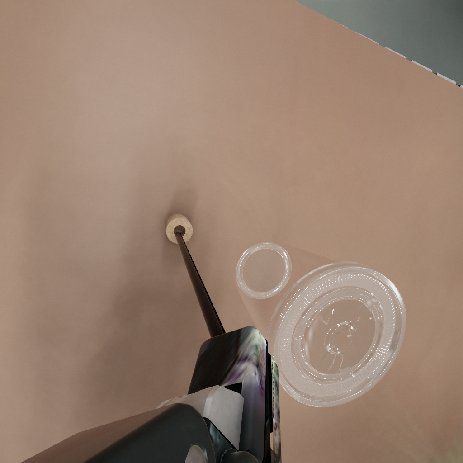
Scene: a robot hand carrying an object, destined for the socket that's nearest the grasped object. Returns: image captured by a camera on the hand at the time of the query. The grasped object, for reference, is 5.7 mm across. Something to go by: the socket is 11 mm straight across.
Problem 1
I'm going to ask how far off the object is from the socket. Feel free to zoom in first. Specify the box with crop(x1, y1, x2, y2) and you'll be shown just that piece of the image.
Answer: crop(130, 170, 230, 270)
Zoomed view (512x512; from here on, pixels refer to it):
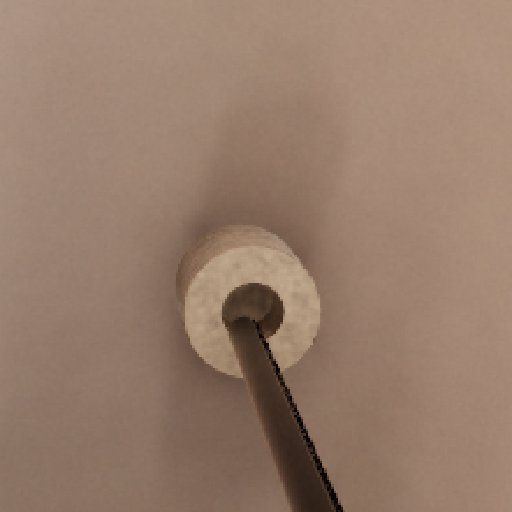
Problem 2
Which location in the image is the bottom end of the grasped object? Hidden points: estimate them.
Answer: (244, 332)
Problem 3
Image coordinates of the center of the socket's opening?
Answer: (253, 312)
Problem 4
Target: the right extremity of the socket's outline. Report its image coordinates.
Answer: (284, 311)
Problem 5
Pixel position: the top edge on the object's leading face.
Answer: (244, 316)
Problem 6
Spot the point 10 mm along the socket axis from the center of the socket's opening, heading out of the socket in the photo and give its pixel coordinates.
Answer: (258, 324)
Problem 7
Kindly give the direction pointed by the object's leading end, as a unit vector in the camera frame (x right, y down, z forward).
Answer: [-0.26, -0.21, 0.94]
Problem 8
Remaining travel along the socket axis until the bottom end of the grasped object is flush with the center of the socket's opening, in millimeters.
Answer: Hard to tell from nearly end-on: probably 0 to 11 mm. A side view would settle it.
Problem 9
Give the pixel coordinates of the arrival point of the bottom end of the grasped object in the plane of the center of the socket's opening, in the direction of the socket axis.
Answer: (244, 330)
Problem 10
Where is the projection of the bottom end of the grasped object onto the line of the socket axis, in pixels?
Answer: (253, 314)
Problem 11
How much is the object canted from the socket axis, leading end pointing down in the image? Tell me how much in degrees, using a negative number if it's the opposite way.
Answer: -1
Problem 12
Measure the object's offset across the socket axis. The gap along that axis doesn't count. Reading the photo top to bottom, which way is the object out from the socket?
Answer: Toward the bottom
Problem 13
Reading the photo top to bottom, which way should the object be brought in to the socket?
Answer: Toward the top
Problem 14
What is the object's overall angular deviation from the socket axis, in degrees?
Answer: 1 deg
